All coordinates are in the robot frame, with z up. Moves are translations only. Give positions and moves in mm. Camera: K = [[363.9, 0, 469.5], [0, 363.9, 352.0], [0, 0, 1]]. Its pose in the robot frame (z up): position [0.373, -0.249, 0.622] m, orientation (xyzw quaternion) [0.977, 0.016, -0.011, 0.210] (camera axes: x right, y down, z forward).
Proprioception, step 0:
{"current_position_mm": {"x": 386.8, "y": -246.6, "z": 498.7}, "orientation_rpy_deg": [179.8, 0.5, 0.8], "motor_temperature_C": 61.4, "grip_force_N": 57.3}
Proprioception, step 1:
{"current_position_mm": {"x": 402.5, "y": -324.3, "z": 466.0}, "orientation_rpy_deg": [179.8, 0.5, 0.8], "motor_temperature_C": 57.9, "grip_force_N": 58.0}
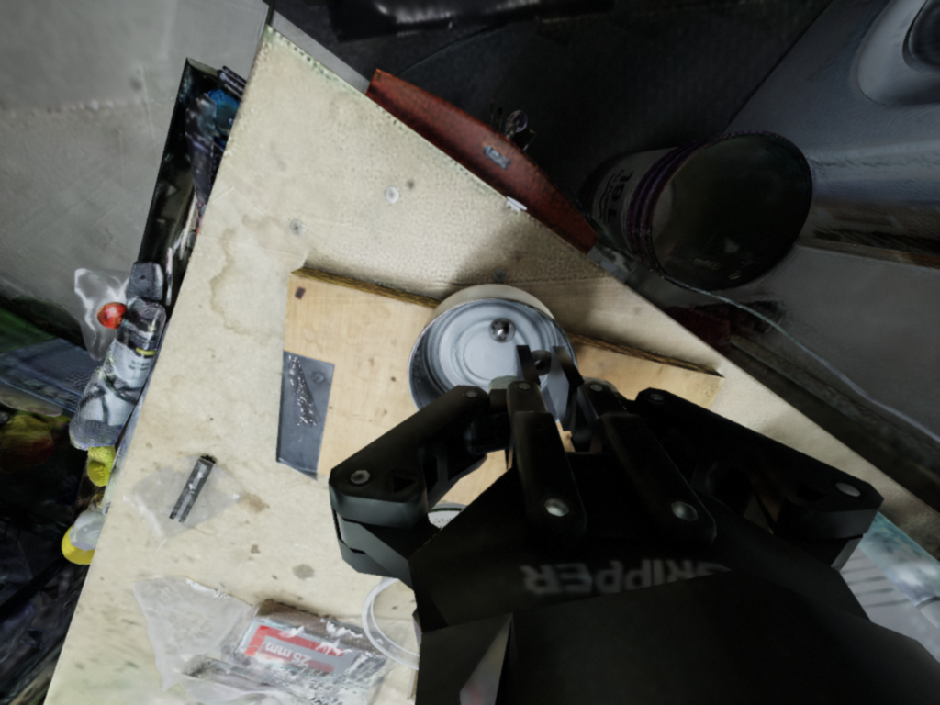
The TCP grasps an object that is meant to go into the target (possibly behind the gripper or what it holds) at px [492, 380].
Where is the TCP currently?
{"x": 402.5, "y": -324.3, "z": 466.0}

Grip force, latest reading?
58.0 N

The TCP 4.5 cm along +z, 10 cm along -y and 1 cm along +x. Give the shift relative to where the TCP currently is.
{"x": 10.0, "y": -100.0, "z": 45.0}

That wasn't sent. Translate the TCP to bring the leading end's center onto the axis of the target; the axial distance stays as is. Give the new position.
{"x": 381.3, "y": -338.5, "z": 466.0}
